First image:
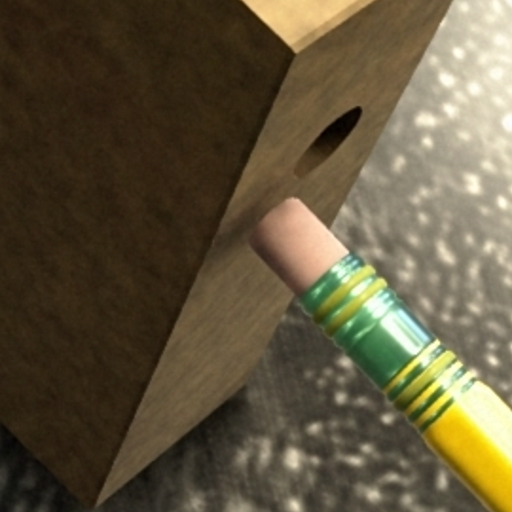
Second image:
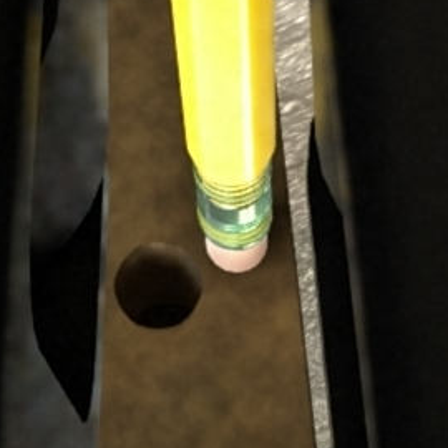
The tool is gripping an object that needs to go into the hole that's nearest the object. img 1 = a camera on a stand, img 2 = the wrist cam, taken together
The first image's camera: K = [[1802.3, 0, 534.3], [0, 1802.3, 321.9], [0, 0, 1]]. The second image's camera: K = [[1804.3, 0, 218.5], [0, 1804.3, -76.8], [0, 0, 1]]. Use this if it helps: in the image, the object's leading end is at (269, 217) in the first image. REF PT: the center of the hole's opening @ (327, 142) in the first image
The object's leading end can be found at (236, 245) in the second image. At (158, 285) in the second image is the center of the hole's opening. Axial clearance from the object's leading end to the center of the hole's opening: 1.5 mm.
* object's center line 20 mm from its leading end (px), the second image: (232, 166)
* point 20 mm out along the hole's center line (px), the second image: (148, 227)
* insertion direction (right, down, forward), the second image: [0.02, 0.45, 0.89]
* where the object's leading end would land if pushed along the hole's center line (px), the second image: (237, 249)
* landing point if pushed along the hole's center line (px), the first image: (257, 206)
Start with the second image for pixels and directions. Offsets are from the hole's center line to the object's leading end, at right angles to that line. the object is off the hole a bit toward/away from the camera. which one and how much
away, 2.9 mm
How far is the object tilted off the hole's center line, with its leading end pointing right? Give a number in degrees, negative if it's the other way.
0
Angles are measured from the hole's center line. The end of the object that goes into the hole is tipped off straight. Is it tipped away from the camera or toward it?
toward
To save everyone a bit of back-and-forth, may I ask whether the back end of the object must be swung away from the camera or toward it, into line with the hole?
Toward
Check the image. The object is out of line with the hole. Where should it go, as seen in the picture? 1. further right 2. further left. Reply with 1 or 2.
2
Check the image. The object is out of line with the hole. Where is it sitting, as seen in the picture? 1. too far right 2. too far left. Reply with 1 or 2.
1
